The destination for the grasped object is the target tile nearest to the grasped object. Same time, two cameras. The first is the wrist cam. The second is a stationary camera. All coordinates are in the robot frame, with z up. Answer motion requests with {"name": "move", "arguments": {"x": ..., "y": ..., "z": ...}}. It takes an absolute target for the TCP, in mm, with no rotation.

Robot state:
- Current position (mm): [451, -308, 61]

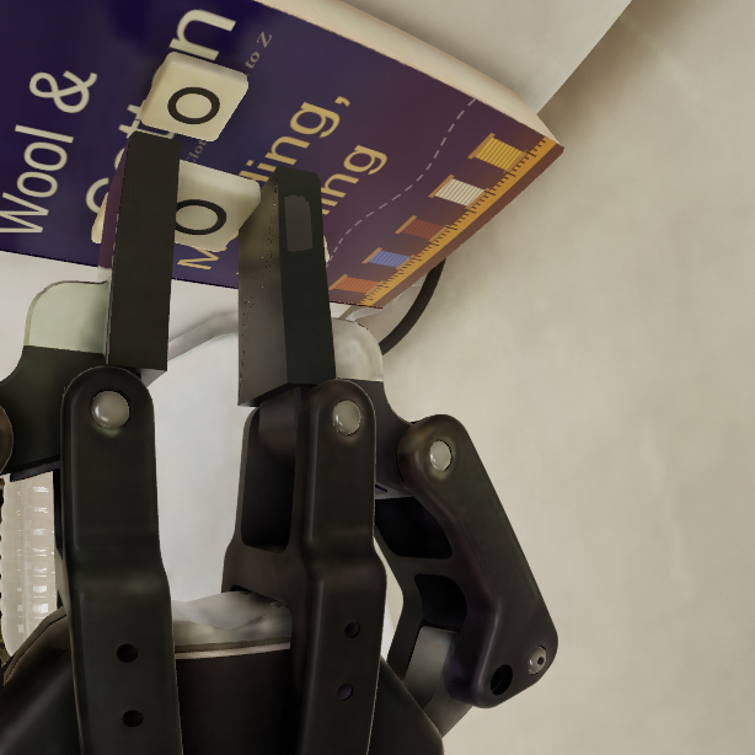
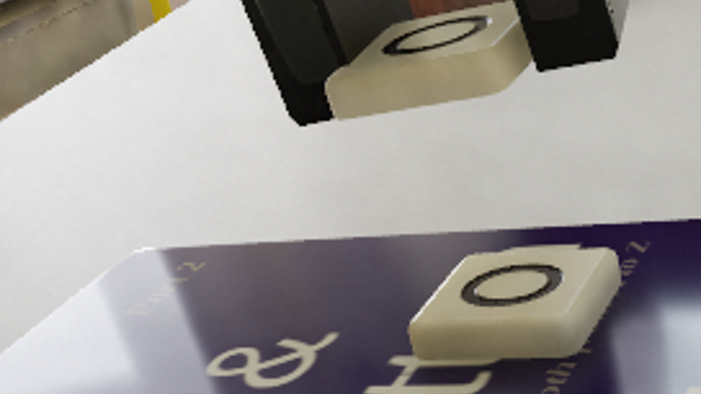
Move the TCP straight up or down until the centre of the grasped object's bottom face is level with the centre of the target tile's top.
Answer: {"name": "move", "arguments": {"x": 451, "y": -308, "z": 36}}
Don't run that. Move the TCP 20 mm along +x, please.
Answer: {"name": "move", "arguments": {"x": 471, "y": -308, "z": 61}}
